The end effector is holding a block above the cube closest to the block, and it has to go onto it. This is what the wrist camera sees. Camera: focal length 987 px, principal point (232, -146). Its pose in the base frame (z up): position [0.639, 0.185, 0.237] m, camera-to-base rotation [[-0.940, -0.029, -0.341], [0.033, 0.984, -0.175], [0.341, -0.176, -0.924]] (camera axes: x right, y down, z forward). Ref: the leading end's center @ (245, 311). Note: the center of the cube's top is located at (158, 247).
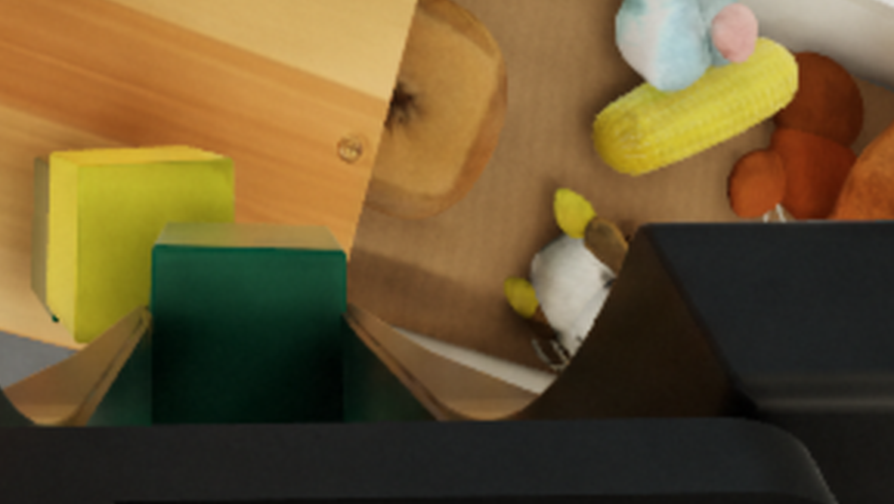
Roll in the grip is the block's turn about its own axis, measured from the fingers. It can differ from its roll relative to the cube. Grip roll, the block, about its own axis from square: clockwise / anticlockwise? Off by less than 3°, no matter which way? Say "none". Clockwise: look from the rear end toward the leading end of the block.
none

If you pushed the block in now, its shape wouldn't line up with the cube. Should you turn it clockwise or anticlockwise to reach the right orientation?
Turn it anticlockwise.

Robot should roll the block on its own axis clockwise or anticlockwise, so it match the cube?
anticlockwise

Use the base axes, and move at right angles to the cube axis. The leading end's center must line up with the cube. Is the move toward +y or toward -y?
-y

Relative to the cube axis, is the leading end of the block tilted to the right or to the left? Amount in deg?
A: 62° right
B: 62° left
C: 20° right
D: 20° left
C

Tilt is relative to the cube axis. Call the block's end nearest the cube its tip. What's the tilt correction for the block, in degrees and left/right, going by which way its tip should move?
20° left

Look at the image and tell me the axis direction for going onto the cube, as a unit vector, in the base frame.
[0.00, 0.00, -1.00]

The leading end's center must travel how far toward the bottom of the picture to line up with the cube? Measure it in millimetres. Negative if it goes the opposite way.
-9.7

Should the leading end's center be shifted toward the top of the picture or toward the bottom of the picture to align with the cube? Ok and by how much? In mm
9.7 mm up

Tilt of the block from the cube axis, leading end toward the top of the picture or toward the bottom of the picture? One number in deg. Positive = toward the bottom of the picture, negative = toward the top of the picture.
+3

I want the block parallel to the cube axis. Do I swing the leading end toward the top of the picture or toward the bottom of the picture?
up

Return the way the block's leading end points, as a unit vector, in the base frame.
[-0.34, 0.06, -0.94]
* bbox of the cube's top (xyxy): [74, 157, 237, 346]
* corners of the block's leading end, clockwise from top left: (165, 220), (329, 225), (328, 406), (158, 400)
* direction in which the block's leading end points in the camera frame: [0.00, 0.24, 0.97]
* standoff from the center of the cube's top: 8.8 mm
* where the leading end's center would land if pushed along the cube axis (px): (228, 299)
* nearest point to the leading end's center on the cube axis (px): (172, 257)
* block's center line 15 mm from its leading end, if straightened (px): (278, 335)
